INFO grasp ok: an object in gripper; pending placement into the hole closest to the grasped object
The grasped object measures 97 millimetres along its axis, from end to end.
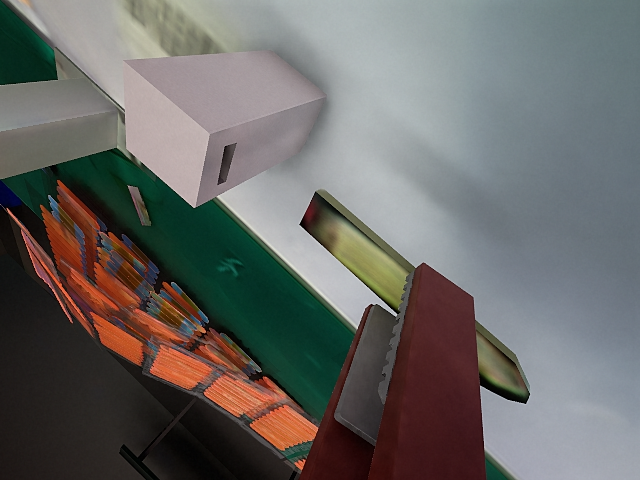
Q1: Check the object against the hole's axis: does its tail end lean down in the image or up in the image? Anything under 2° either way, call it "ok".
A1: ok

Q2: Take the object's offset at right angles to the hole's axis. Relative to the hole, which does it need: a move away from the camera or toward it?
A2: away

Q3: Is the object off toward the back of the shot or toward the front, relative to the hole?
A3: Toward the front

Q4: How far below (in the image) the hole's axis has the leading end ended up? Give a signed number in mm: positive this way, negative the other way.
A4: -8.2

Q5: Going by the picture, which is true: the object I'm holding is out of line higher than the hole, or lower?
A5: higher

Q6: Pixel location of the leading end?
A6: (308,206)

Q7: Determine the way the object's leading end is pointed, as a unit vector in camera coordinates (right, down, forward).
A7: [-0.74, -0.66, 0.10]

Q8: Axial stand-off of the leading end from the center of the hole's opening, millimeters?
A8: 34.6 mm

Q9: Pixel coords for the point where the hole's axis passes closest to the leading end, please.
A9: (294,224)

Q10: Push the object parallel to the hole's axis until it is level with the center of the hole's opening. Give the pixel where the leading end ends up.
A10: (236,145)
